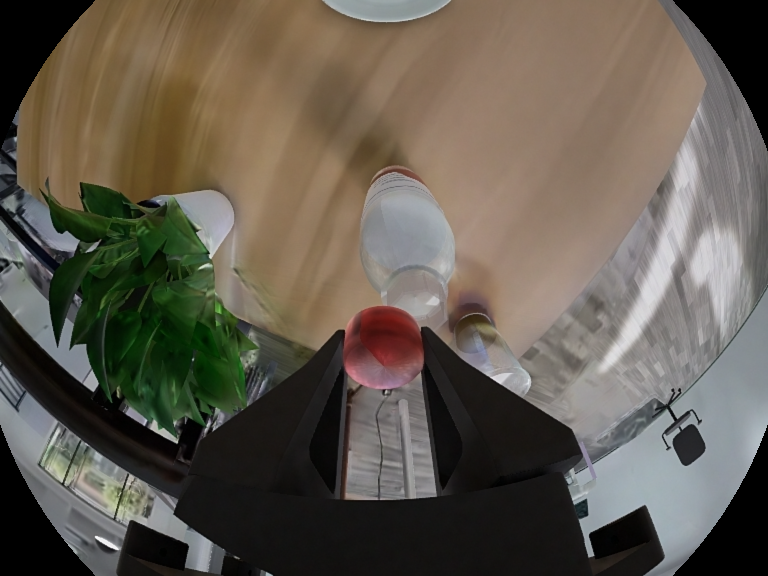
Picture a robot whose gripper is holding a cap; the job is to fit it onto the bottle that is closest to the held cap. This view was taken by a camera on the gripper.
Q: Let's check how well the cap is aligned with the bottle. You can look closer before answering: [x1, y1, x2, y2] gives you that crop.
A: [300, 240, 490, 430]
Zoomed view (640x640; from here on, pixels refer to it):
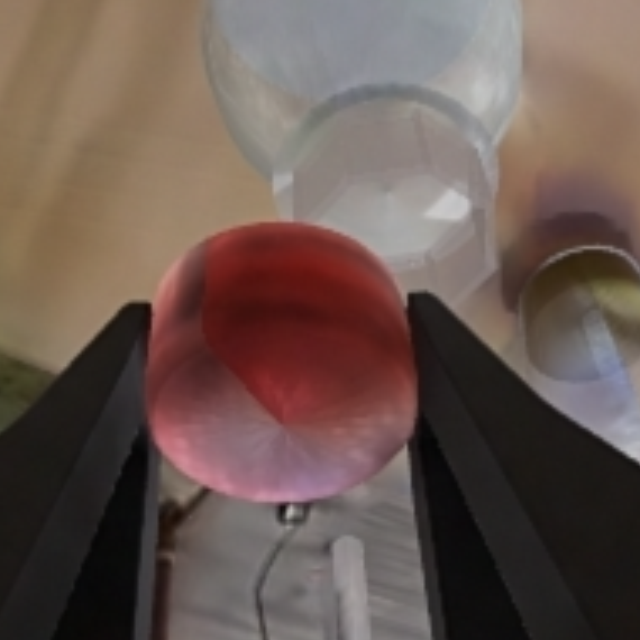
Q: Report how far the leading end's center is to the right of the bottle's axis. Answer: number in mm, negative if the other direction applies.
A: -16
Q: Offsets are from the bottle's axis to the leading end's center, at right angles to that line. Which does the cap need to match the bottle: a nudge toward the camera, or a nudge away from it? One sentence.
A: It needs a nudge toward the camera.
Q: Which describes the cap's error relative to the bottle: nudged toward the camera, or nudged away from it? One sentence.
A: It's nudged away from the camera.
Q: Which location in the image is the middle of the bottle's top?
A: x=397, y=251
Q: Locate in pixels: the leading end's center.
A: x=280, y=324
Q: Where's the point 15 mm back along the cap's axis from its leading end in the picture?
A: x=283, y=412
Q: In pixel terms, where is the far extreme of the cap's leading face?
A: x=292, y=409
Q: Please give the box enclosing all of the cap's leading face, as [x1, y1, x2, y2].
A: [152, 222, 405, 409]
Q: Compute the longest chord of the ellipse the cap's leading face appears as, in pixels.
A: 253 px
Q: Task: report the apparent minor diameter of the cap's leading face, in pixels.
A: 187 px
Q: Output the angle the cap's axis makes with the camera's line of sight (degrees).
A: 43°
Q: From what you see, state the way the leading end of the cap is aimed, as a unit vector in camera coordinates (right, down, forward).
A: [-0.03, -0.54, 0.84]
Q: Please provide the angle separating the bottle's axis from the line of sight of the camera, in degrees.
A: 39°
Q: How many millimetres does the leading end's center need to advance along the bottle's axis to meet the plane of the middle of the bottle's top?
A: 5 mm
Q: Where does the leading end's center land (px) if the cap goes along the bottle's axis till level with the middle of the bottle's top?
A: x=279, y=296
